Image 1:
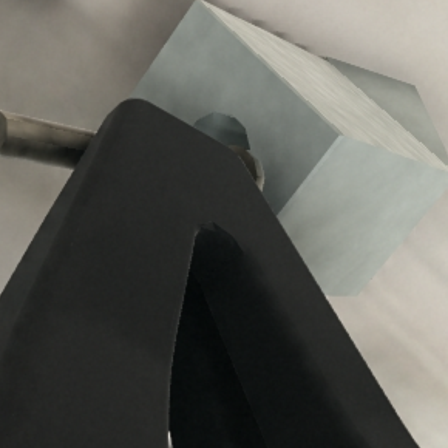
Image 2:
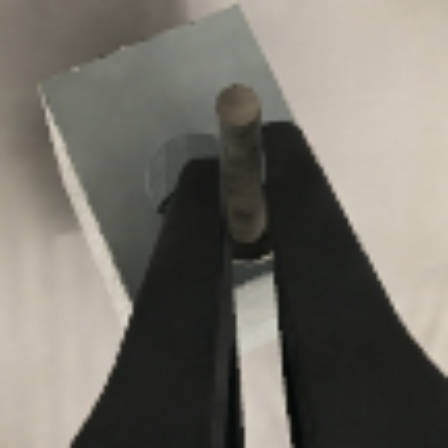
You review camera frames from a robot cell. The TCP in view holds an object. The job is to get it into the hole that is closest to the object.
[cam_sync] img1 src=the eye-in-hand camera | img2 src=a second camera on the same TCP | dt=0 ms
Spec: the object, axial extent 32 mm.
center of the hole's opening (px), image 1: (214, 154)
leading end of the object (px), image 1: (244, 182)
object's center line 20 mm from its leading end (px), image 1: (109, 155)
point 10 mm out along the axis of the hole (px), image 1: (160, 141)
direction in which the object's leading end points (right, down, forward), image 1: [0.61, 0.17, 0.77]
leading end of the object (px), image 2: (246, 233)
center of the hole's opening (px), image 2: (195, 179)
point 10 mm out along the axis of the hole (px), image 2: (195, 147)
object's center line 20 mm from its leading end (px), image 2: (241, 161)
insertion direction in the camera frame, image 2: [0.02, 0.40, 0.92]
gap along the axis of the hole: 4.1 mm
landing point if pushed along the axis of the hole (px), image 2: (245, 244)
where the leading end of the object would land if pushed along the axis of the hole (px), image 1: (264, 186)

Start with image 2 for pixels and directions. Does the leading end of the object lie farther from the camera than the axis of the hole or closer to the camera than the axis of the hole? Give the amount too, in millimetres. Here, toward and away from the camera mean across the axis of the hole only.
6.7 mm closer

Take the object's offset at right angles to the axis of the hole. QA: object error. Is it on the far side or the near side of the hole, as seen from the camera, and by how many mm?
Near side, 6.7 mm

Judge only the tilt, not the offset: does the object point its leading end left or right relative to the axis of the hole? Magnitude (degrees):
3 deg right

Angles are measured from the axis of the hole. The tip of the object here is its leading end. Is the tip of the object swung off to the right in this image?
Yes.

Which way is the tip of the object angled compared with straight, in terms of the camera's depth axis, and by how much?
Toward the camera, 2°

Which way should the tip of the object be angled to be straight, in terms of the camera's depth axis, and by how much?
Away from the camera, 2°

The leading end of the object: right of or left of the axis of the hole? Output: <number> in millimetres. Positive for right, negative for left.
5.6

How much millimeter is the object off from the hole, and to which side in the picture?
5.6 mm to the right

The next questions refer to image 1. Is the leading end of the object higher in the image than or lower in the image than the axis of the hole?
lower

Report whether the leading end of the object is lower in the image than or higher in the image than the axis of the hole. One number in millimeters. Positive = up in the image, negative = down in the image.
-2.4
